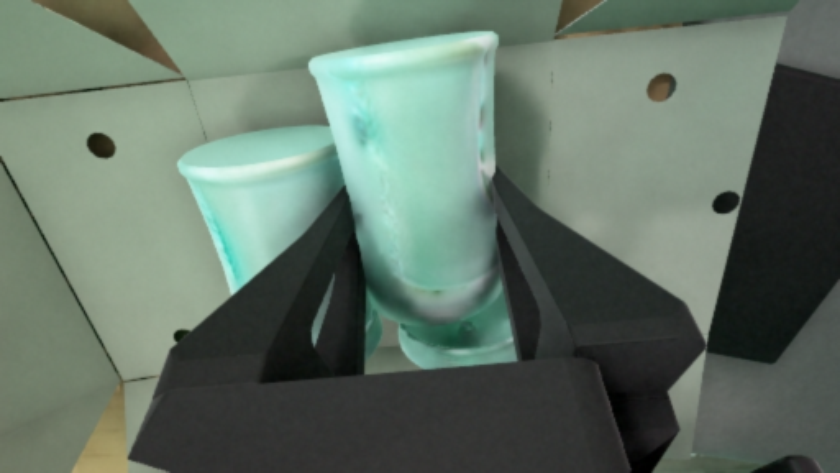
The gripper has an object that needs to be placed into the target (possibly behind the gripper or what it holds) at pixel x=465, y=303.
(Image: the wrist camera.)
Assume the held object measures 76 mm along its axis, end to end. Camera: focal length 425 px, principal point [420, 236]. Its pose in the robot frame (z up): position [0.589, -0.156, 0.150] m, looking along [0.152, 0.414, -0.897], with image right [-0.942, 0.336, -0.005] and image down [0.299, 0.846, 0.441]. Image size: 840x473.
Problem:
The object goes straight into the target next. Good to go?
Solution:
No. Shift the object 10 mm to the right and 4 mm away from the viewer. Then slide it straight in.
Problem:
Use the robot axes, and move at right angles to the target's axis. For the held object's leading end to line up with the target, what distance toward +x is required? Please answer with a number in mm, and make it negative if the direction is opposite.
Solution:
-10
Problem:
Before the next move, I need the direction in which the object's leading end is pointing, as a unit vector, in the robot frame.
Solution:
[0.21, 0.98, -0.02]
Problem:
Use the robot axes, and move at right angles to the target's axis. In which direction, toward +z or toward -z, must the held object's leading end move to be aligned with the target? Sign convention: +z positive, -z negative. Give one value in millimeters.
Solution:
-4
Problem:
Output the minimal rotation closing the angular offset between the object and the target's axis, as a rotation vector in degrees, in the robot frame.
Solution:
[1, 0, -1]
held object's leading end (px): [435, 282]
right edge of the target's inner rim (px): [531, 298]
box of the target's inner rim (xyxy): [400, 270, 531, 347]
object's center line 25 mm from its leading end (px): [426, 217]
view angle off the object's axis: 57°
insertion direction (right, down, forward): [0.11, 0.89, 0.44]
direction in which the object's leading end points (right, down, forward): [0.13, 0.88, 0.46]
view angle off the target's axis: 54°
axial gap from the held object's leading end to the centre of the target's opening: 13 mm
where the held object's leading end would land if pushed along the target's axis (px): [438, 312]
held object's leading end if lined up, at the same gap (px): [462, 274]
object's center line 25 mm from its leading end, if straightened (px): [427, 216]
